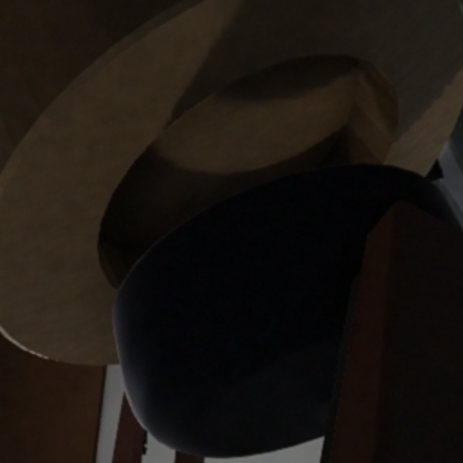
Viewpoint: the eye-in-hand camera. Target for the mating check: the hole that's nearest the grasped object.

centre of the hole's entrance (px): (261, 189)
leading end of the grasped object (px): (286, 270)
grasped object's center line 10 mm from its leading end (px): (321, 366)
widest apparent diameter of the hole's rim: 346 px
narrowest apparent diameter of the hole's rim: 182 px
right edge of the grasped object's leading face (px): (444, 197)
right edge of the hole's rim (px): (396, 94)
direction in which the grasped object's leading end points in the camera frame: [-0.33, -0.71, 0.63]
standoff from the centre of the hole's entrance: 9 mm
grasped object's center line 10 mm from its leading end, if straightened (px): (343, 355)
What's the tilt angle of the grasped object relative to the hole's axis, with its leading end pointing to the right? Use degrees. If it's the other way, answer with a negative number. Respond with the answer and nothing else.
12
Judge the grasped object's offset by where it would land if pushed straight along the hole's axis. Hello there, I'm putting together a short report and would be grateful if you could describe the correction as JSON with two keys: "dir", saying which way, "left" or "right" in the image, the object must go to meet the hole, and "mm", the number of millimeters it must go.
{"dir": "right", "mm": 2}
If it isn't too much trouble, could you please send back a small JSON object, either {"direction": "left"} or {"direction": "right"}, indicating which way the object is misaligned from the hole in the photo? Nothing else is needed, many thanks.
{"direction": "left"}
